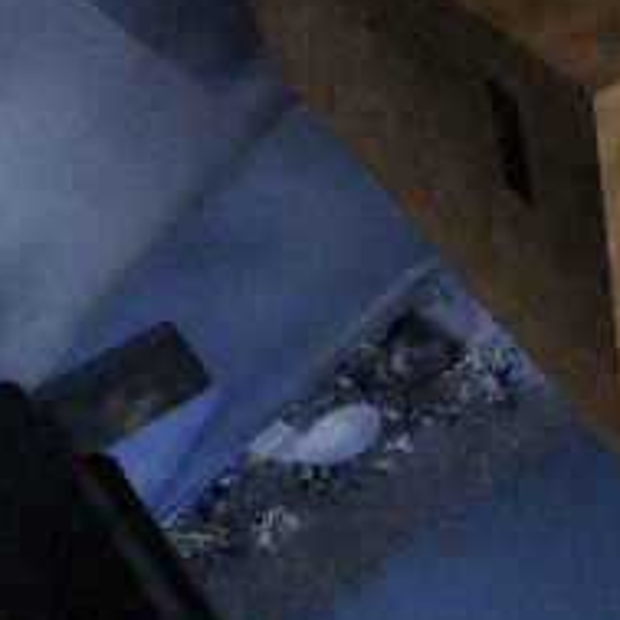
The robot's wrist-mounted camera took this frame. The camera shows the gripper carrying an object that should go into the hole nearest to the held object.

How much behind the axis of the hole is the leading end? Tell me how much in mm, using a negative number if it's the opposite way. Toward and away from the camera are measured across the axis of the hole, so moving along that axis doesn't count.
4.0
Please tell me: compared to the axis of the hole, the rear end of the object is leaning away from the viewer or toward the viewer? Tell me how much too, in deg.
0.6° away
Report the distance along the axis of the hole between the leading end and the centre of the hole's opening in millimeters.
30.6 mm
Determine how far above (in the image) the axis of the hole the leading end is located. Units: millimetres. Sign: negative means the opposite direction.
-3.2
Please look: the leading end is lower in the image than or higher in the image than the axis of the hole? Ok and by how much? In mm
3.2 mm lower
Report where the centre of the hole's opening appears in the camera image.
[511, 147]
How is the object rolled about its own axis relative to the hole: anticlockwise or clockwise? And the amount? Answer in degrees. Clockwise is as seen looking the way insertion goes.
0.6° anticlockwise
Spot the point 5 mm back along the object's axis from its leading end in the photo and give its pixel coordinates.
[146, 378]
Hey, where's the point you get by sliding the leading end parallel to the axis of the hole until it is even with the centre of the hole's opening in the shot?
[516, 188]
